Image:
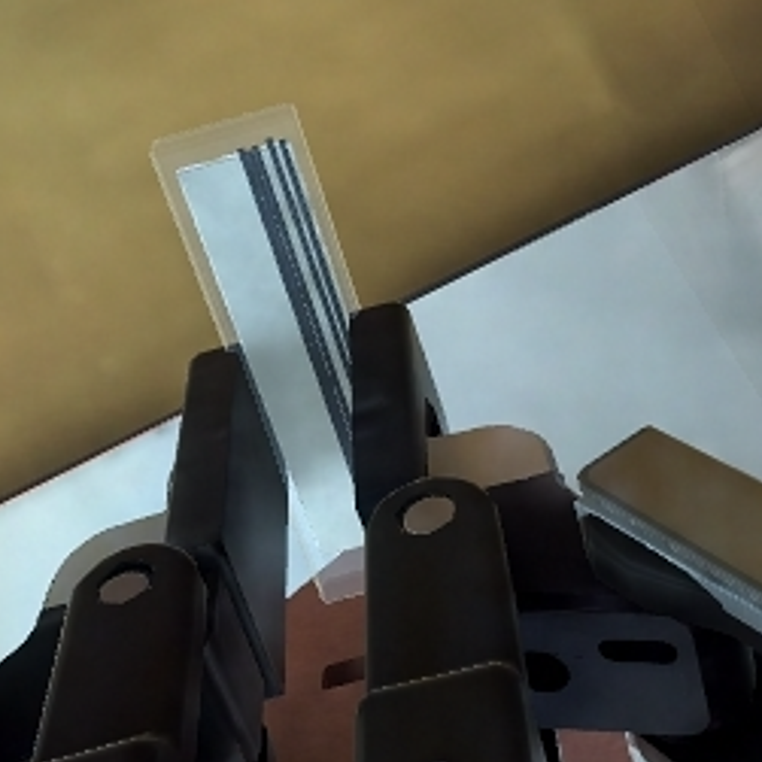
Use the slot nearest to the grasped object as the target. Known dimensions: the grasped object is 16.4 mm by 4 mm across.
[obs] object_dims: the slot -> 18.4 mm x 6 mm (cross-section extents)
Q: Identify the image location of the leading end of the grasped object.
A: (382, 580)
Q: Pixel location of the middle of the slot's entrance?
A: (391, 659)
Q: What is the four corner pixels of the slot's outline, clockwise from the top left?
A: (324, 666), (460, 628), (461, 652), (320, 691)
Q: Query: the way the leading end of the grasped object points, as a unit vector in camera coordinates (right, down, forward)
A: [0.25, 0.87, 0.43]
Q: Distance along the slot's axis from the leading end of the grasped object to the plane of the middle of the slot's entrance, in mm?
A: 7 mm
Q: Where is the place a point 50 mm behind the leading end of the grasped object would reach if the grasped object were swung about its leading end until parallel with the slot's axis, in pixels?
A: (266, 224)
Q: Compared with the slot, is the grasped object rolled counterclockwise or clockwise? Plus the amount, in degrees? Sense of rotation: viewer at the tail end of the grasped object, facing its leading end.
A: Counterclockwise, 1 degree
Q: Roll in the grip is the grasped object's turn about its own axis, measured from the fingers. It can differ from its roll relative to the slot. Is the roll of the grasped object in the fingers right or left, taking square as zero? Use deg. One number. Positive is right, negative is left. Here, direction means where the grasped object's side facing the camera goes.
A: 2
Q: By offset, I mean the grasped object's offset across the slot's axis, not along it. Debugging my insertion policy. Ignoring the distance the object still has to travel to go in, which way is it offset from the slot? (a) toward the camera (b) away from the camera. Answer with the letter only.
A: b
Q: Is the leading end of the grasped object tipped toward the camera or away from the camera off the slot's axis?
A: Away
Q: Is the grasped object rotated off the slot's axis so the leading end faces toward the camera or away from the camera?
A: Away
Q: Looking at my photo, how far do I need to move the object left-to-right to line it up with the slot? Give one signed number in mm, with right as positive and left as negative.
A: -2 mm
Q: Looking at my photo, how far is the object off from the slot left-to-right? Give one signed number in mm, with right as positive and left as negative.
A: +2 mm
